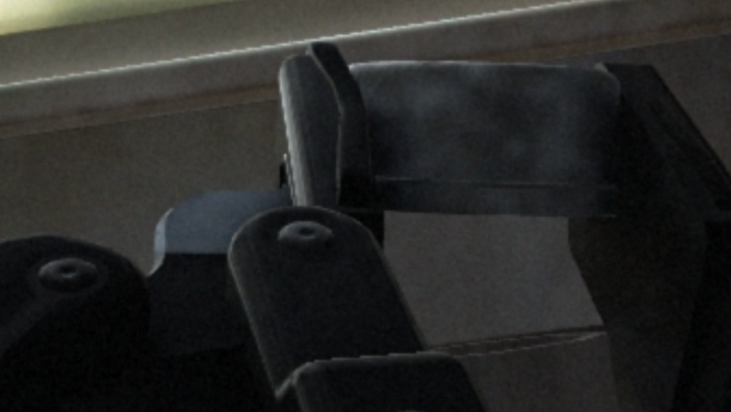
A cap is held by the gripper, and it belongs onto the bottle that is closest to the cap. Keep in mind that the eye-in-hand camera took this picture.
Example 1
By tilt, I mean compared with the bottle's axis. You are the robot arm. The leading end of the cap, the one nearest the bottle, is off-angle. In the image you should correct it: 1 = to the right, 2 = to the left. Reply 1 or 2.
1

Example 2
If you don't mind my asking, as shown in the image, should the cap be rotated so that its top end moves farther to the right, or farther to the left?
Its top end should move 10° farther to the left.

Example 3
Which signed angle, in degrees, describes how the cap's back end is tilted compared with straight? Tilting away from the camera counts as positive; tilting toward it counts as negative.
-4°
